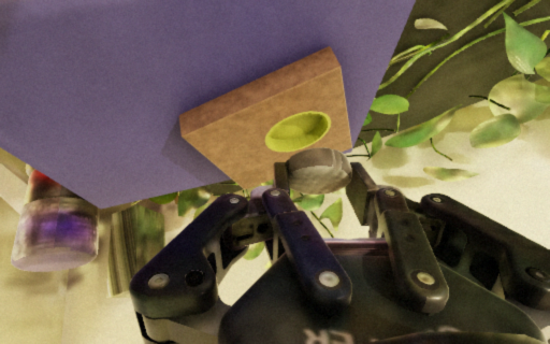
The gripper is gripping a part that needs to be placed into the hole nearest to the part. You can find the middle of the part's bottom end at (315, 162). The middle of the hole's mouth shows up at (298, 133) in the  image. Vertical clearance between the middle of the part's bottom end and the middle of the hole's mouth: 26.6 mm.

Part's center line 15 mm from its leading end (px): (317, 182)
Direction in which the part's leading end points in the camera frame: [-0.01, -0.84, 0.54]
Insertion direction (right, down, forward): [-0.25, -0.84, 0.47]
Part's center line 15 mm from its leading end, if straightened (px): (323, 182)
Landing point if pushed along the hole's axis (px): (302, 128)
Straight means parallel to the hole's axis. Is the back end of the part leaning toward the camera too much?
Yes
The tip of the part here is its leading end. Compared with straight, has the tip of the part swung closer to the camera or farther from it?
farther
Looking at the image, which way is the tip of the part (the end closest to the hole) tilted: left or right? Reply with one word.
right
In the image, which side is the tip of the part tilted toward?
Right
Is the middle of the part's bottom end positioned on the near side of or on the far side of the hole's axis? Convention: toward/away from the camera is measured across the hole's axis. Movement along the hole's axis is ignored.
Near side
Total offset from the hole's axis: 4.9 mm
